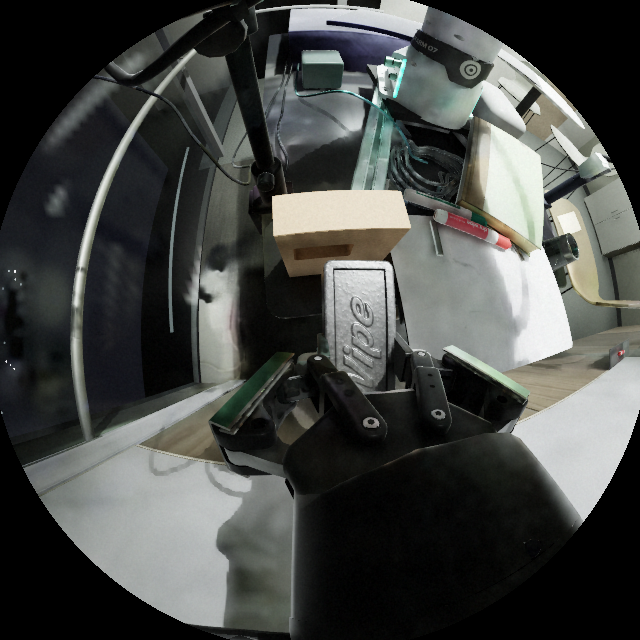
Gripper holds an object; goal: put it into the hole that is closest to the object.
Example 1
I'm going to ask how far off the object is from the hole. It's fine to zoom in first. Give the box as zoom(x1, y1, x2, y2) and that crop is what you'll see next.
zoom(270, 170, 530, 430)
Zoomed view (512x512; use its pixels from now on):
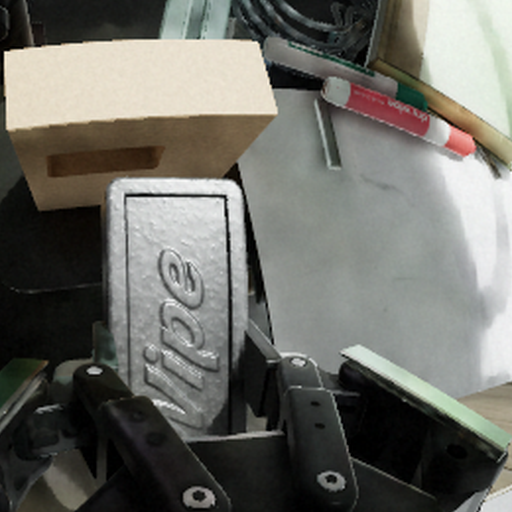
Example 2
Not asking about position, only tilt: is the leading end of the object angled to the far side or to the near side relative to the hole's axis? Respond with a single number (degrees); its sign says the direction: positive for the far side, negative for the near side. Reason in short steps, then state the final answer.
If it were straight, the object would be seen about 73° from end-on
It's seen about 74° from end-on
Its back end leans 74 - 73 = 1° to the far side, so its leading end points to the near side
=> -1
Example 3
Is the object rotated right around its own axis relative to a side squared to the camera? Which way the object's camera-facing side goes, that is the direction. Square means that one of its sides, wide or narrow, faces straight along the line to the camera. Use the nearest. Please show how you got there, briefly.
Across its leading end, its midline runs from (108, 184) to (224, 185)
Square to the camera, that would run from (109, 187) to (226, 182)
So it's rolled about 10° right
=> yes
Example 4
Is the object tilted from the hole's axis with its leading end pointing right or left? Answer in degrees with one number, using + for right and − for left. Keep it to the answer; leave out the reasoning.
5
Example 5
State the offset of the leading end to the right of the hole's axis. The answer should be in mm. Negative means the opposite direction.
25.0
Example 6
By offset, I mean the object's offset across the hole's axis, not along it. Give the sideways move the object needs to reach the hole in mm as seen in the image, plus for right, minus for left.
-25.0 mm
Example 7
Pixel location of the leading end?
(168, 184)
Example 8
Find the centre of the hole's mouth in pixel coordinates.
(104, 162)
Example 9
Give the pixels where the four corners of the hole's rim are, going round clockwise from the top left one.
(43, 155), (167, 145), (156, 168), (48, 178)
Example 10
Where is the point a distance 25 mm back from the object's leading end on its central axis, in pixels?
(170, 248)
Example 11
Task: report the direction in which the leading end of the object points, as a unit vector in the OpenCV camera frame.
[-0.02, -1.00, 0.04]
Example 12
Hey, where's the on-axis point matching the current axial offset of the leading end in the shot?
(109, 207)
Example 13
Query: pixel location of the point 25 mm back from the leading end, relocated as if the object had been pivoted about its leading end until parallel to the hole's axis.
(177, 247)
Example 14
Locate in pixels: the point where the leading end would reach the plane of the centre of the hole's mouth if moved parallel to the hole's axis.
(160, 134)
